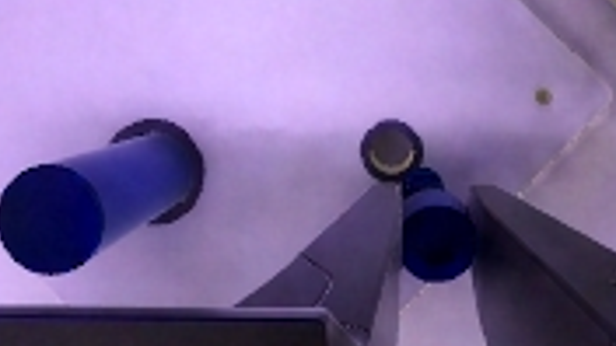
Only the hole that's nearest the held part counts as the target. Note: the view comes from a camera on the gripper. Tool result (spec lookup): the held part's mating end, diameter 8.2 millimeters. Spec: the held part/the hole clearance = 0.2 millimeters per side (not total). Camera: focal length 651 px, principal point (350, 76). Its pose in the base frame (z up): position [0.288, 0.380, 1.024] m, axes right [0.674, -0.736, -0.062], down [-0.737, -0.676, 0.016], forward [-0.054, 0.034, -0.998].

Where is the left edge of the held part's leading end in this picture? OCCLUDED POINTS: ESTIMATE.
(400, 186)

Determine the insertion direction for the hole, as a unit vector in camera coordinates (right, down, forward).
[0.06, -0.02, 1.00]

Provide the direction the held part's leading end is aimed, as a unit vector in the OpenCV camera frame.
[0.02, -0.15, 0.99]

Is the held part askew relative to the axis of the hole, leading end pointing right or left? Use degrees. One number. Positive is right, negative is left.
-2

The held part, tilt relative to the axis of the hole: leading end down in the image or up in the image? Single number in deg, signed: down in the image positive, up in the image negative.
-8

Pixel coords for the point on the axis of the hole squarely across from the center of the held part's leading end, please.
(391, 152)

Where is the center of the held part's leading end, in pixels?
(421, 186)

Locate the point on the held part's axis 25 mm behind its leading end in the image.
(434, 236)

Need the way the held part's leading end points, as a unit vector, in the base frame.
[0.08, 0.12, -0.99]

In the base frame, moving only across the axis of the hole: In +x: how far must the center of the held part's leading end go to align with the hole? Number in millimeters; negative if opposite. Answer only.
0.8

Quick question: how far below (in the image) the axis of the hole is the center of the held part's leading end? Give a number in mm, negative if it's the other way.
6.6

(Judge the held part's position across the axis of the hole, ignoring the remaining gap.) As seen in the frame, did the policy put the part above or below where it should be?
Below

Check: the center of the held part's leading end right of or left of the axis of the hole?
right

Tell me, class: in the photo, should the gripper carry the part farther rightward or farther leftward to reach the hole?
It should carry it farther leftward.

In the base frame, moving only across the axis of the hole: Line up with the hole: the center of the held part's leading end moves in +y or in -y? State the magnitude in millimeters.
+y, 8.8 mm

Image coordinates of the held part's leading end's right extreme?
(442, 186)

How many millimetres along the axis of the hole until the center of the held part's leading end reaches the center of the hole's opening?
Unclear when looking along the axis: roughly 0 to 7 mm. A look from the side would help.

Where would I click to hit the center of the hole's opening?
(391, 152)

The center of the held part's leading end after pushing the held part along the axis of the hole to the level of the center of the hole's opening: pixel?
(421, 185)

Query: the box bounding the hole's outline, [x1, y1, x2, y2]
[369, 130, 413, 173]

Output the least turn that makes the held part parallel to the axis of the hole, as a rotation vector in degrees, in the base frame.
[-7, 4, 0]

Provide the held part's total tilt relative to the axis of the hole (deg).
8°

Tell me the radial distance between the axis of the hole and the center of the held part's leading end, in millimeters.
8.9 mm
